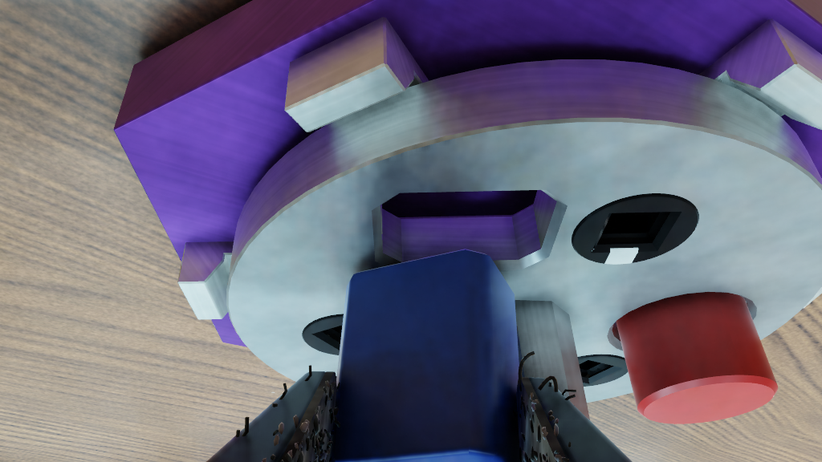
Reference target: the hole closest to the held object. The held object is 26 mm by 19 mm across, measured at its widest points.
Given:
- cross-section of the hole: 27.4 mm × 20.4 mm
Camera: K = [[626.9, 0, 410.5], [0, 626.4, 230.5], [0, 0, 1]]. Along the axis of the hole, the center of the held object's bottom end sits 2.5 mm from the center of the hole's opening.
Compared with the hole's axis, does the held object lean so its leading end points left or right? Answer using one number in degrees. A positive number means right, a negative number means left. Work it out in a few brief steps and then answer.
Leading end at [430, 285]
20 mm back along its center line: [428, 396]
If it were straight, that would be at [437, 397]
The difference has a component of 9.0 px left
At about 6.42 px/mm, that's 9.0 / 6.42 = 1.4 mm
Its back end leans asin(1.4 / 20) = 4° that way, so its leading end points right
=> 4

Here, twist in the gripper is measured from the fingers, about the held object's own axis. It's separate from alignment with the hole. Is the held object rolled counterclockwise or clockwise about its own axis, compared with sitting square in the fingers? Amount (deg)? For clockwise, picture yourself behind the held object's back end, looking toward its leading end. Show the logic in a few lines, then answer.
Across its leading end, its midline runs from [364, 298] to [502, 271]
Square in the fingers, that would run from [356, 283] to [505, 287]
So it's rolled about 24° counterclockwise
=> counterclockwise, 24°

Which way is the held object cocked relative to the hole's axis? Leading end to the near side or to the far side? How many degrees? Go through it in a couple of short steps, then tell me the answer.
If it were straight, the held object would be seen about 61° from end-on
It's seen about 60° from end-on
Its back end leans 61 - 60 = 1° to the near side, so its leading end points to the far side
=> far side, 1°

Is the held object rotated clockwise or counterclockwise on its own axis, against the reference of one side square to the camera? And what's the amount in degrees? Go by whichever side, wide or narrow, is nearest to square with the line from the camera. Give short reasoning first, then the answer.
Across its leading end, its midline runs from [364, 298] to [502, 271]
Square to the camera, that would run from [356, 283] to [505, 287]
So it's rolled about 24° counterclockwise
=> counterclockwise, 24°

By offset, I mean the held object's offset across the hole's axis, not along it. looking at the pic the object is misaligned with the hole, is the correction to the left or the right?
to the right

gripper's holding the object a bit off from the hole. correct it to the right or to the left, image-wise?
to the right

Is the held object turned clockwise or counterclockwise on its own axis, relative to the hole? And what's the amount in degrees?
counterclockwise, 25°

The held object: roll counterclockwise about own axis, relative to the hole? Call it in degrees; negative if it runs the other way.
25

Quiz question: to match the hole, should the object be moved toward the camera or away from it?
Toward it

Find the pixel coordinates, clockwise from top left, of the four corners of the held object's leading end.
[338, 272], [483, 241], [519, 297], [388, 320]

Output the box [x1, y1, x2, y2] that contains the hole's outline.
[375, 192, 560, 270]

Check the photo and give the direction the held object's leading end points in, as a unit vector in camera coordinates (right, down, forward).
[0.04, -0.82, 0.58]

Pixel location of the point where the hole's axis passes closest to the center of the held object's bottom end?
[467, 248]

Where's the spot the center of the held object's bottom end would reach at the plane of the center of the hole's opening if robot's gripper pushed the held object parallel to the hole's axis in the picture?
[429, 272]
